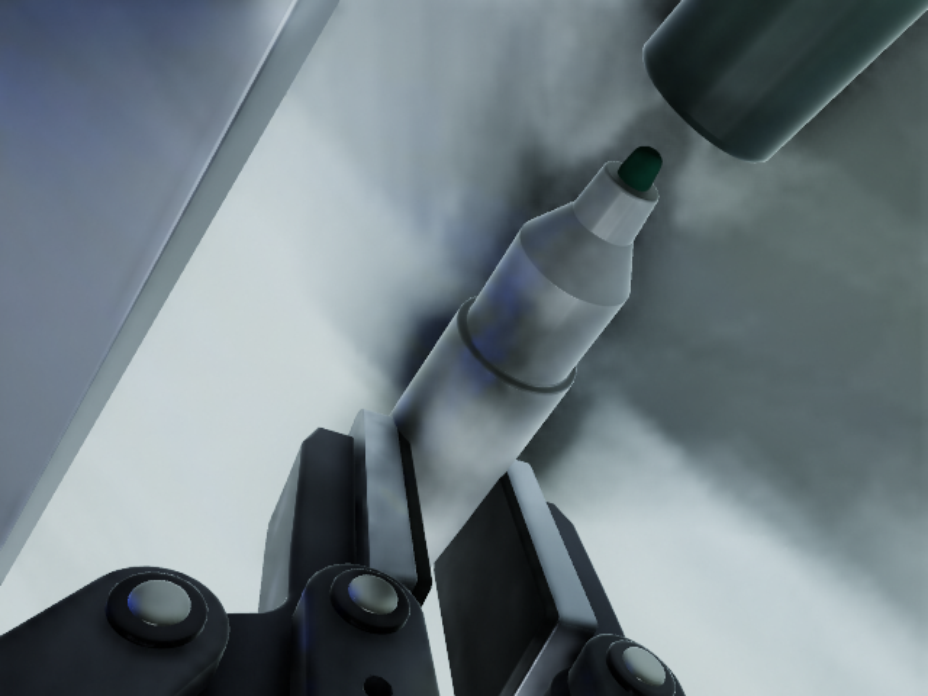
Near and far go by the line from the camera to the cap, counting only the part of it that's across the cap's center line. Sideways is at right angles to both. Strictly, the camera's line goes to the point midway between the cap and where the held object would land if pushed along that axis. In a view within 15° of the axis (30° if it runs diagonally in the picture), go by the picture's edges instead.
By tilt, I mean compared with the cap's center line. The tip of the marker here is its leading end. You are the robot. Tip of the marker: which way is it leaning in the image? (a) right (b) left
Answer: b
